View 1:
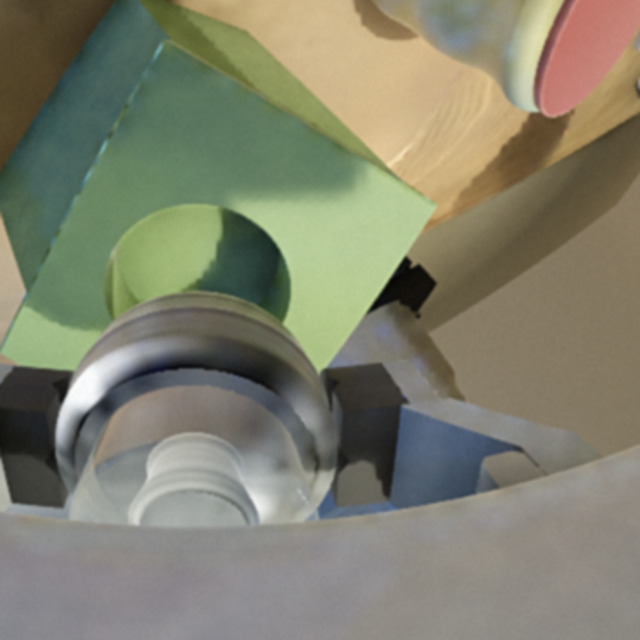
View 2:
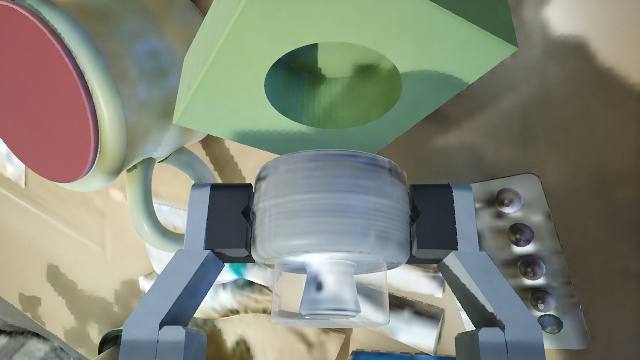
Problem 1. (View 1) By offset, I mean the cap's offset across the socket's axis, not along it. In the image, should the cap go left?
Yes

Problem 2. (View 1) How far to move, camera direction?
4.6 mm toward the camera.

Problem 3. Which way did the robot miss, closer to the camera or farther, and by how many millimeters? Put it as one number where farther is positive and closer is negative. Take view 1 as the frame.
+4.6 mm

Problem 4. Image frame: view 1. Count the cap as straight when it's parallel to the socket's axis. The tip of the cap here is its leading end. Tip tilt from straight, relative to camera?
7° away from the camera.

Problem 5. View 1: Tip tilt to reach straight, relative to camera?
7° toward the camera.
